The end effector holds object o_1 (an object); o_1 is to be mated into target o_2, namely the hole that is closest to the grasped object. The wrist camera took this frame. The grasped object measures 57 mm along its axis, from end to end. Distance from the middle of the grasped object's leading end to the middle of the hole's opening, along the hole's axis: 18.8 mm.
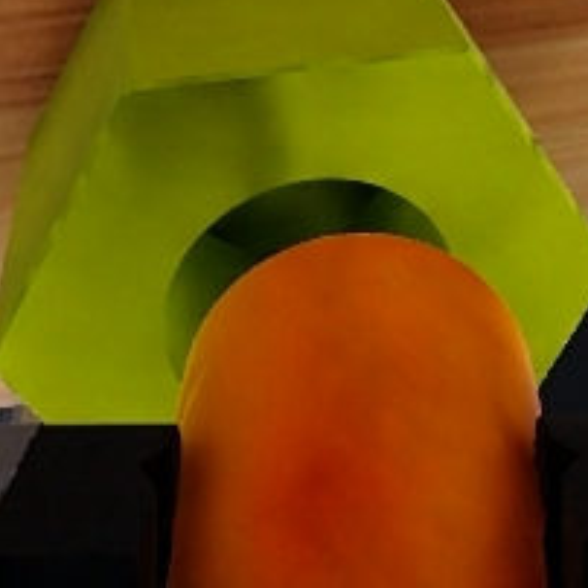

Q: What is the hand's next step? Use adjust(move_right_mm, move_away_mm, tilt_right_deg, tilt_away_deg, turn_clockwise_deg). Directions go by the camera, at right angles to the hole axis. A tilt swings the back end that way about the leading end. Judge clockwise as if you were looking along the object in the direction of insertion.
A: adjust(-2.5, 5.7, 8, 8, 0)
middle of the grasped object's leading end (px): [362, 395]
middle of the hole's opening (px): [316, 314]
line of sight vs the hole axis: 39°
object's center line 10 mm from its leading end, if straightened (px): [384, 486]
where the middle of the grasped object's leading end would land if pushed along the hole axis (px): [330, 263]
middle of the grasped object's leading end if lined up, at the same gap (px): [345, 453]
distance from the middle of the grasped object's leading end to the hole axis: 6 mm
